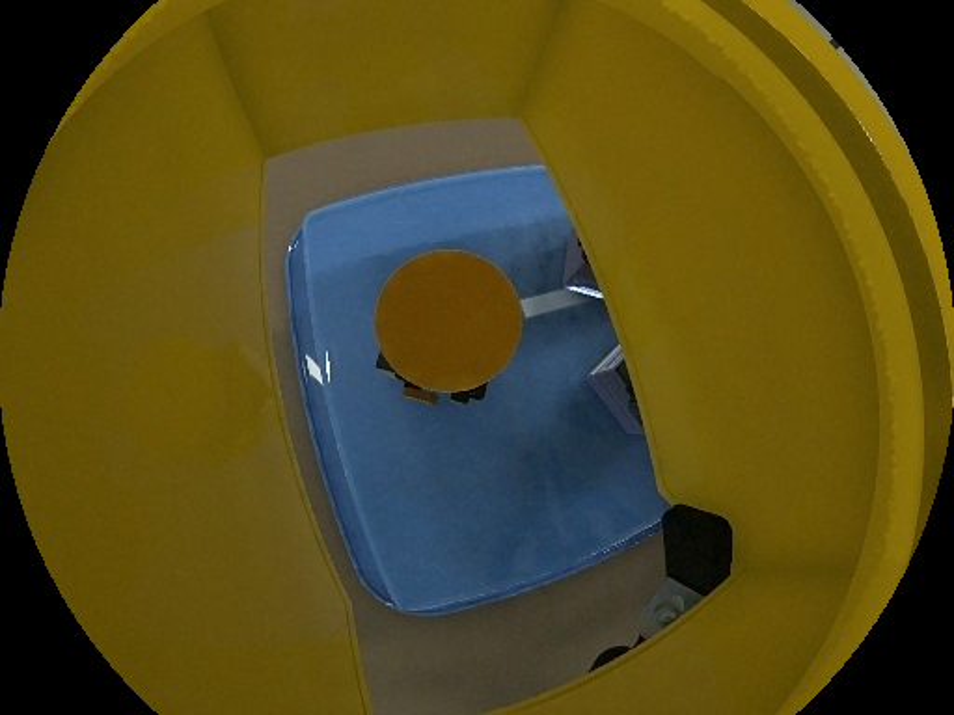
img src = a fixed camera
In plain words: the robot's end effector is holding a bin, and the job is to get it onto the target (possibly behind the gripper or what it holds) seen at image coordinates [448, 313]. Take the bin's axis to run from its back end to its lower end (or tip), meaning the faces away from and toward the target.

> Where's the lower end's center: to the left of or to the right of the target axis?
Left

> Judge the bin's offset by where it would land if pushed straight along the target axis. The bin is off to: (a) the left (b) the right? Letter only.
a

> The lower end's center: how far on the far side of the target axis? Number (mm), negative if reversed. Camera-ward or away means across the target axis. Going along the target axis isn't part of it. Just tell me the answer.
6

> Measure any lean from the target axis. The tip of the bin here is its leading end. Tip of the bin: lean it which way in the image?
Right
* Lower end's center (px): [438, 284]
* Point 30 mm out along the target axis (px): [452, 260]
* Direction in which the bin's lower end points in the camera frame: [-0.17, 0.18, 0.97]
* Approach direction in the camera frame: [-0.10, 0.17, 0.98]
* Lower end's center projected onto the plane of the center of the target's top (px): [438, 293]
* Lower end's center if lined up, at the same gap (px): [449, 306]
